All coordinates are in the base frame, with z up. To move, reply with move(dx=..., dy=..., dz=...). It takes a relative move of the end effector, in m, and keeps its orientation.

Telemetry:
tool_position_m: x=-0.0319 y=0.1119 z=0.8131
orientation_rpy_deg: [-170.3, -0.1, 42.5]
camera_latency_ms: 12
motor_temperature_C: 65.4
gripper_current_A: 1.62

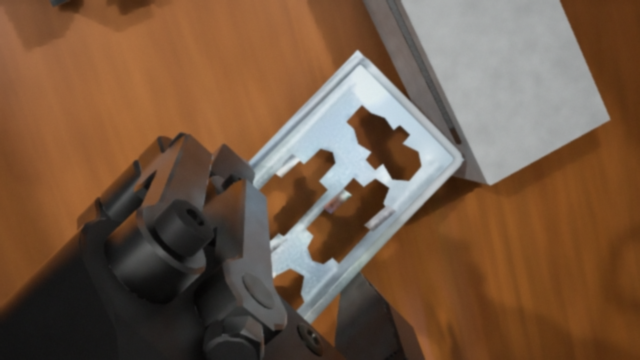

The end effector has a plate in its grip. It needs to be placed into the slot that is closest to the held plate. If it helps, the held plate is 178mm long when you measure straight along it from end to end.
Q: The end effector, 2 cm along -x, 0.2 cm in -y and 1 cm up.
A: move(dx=-0.0200, dy=-0.0020, dz=0.0100)
